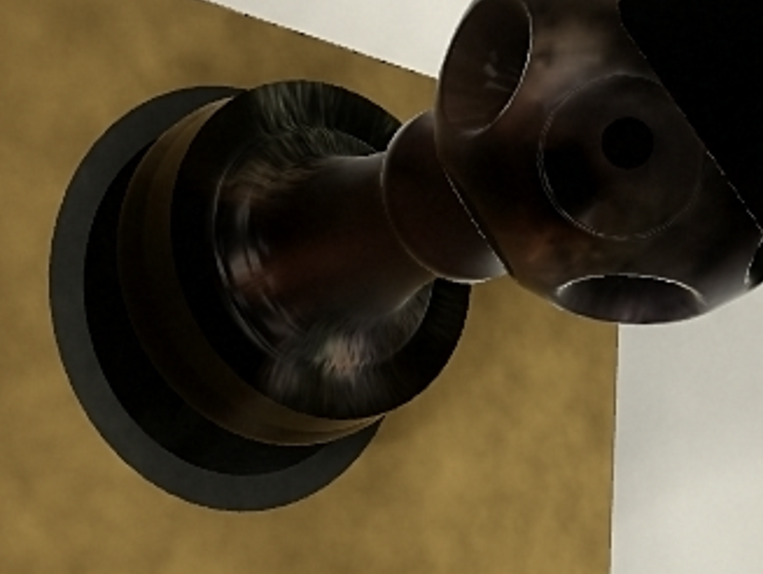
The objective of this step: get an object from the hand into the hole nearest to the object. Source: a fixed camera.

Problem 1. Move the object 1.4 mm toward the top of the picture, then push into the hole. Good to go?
Not yet. That move goes the wrong way. Swing the object's tail end 6.8° toward the bottom of the picture and 4.4° away from the viewer, pivoting on its leading end. Shift the object 1.4 mm toward the bottom of the picture. Then guide it straight in.

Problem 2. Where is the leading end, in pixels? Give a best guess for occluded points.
(275, 273)

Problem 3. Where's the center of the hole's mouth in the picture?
(242, 297)

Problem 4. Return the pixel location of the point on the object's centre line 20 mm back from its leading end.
(405, 211)

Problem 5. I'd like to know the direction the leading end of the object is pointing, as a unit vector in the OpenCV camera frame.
[-0.57, 0.19, 0.80]

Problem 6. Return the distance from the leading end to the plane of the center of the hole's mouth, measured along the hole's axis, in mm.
6.2

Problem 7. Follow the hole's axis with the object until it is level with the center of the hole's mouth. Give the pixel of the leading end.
(234, 282)
